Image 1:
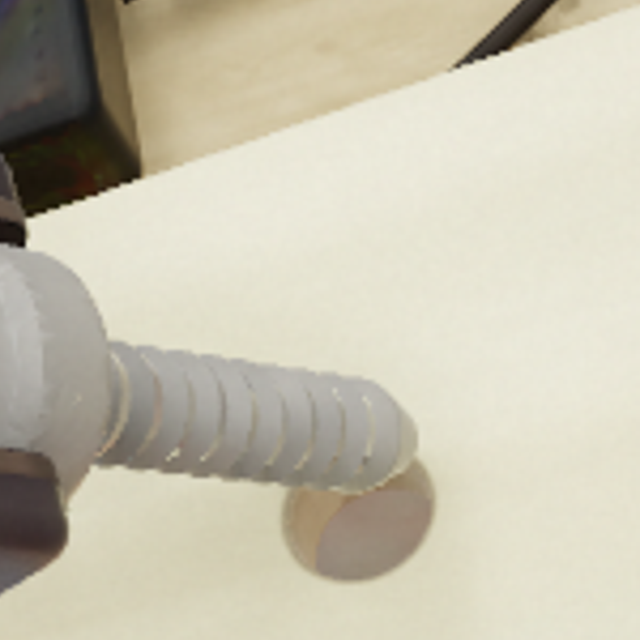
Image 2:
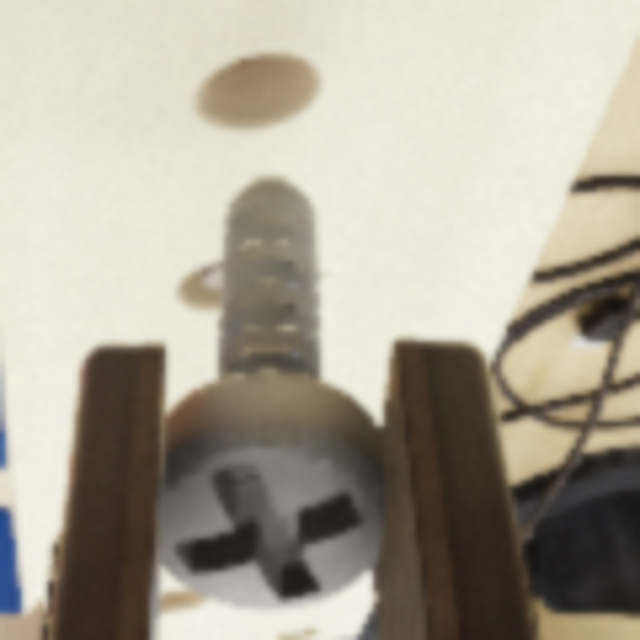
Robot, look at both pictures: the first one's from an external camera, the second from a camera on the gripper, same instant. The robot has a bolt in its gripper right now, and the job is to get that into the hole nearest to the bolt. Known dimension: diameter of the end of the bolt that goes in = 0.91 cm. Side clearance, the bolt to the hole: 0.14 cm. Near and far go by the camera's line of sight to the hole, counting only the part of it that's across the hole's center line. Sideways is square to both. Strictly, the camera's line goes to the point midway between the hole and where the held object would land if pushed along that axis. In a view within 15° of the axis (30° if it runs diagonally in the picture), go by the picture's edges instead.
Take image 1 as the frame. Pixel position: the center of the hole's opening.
(357, 509)
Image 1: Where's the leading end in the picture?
(390, 439)
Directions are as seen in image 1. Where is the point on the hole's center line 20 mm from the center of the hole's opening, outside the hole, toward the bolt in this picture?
(283, 394)
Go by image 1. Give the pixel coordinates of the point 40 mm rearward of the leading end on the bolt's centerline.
(29, 393)
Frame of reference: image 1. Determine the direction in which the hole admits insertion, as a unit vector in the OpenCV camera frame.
[0.39, 0.54, 0.75]
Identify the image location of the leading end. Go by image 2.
(270, 198)
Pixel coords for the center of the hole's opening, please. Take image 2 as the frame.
(258, 94)
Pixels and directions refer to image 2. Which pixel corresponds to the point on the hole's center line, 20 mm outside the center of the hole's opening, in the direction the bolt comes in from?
(298, 265)
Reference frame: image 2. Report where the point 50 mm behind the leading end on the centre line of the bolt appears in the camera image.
(267, 534)
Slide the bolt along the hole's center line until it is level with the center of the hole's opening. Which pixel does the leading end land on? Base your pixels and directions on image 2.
(253, 124)
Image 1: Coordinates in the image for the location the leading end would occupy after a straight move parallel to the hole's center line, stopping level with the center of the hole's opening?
(420, 490)
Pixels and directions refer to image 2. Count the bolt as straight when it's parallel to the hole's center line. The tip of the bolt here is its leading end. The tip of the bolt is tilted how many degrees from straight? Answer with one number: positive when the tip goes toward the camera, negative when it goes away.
-30°
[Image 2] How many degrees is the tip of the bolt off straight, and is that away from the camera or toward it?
30°, away from the camera
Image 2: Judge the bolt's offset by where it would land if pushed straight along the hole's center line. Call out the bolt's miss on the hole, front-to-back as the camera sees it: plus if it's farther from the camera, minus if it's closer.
+5.3 mm
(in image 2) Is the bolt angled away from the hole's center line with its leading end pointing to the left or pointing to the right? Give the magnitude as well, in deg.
Right, 7°
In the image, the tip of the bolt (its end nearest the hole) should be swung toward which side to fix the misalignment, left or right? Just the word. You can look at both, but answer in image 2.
left
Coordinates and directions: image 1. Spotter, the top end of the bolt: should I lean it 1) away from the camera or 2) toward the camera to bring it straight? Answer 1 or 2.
1
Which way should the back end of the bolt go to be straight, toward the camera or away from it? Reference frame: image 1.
Away from the camera, by 6°.
